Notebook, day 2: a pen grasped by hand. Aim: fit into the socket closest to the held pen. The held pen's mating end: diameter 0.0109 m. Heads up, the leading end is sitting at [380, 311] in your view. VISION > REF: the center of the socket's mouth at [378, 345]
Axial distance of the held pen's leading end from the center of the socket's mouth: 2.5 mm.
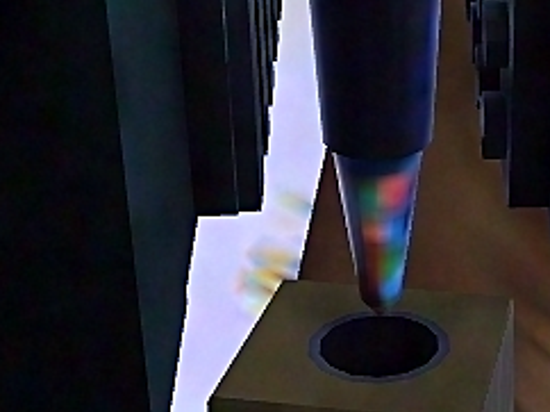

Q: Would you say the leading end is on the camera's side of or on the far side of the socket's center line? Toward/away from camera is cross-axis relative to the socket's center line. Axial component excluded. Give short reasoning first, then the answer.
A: Leading end at [380, 311], socket at [378, 345]
Gap along the axis ≈ 2.5 mm
Pushed straight in, it lands at [381, 335]
Its miss has a component of 9.1 px away from the camera
Scale that way ≈ 5.27 px/mm
Offset = 9.1 / 5.27 = 1.7 mm
Answer: far side
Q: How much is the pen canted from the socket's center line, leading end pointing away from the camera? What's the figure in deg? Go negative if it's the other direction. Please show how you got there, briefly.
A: Leading end at [380, 311]
20 mm back along its center line: [377, 120]
If it were straight, that would be at [375, 113]
The difference has a component of 5.9 px towards the camera
At about 3.79 px/mm, that's 5.9 / 3.79 = 1.6 mm
Its tail end leans asin(1.6 / 20) = 5° that way, so its leading end points away from the camera
Answer: 5
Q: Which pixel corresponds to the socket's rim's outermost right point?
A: [439, 342]
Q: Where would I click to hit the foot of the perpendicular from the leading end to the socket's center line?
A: [378, 320]
